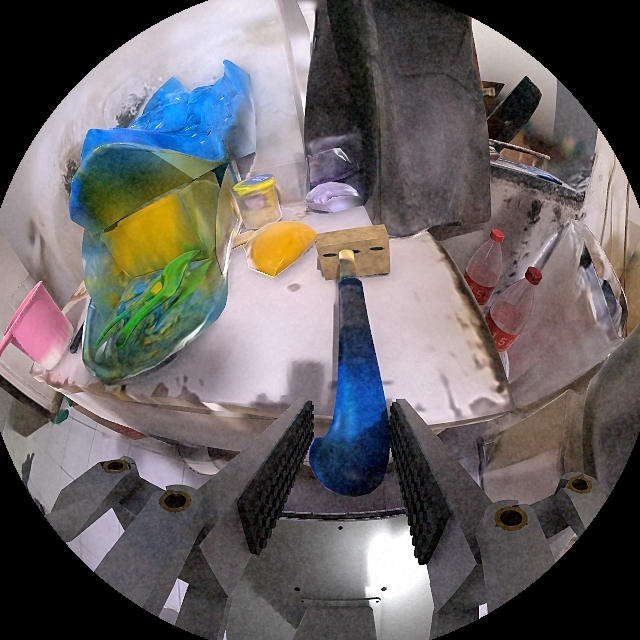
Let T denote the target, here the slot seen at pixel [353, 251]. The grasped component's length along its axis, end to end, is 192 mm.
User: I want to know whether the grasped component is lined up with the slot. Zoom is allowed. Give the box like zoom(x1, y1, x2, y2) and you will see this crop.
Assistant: zoom(280, 190, 380, 290)
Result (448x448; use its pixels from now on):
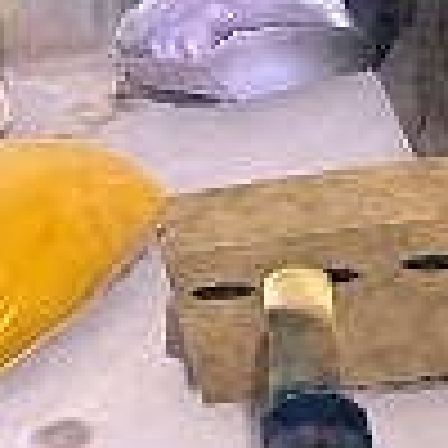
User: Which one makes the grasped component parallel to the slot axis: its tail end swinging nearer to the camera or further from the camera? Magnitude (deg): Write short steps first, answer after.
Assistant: If it were straight, the grasped component would be seen about 33° from end-on
It's seen about 30° from end-on
Its tail end leans 33 - 30 = 3° nearer to the camera, so its leading end points further from the camera
Final answer: 3 deg further
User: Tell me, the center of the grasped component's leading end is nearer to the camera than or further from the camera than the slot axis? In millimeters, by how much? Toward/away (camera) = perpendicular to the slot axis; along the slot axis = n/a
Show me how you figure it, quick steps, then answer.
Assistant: Leading end at (295, 268), slot at (328, 276)
Gap along the axis ≈ 17.2 mm
Pushed straight in, it lands at (292, 226)
Its miss has a component of 53.2 px nearer to the camera
Scale that way ≈ 3.72 px/mm
Offset = 53.2 / 3.72 = 14.3 mm
Final answer: 14.3 mm nearer
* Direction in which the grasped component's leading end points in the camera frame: [0.04, -0.73, 0.68]
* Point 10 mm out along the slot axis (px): (330, 301)
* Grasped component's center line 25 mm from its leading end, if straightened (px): (300, 340)
